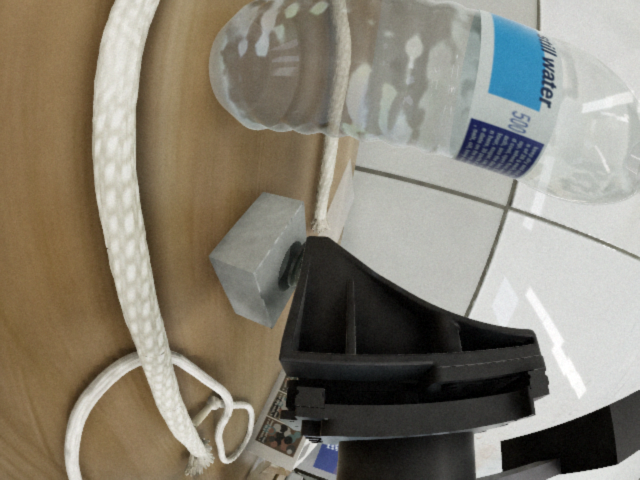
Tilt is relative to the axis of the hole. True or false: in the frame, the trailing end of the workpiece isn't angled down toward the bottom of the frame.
False
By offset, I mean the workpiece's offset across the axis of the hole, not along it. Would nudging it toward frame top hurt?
Yes
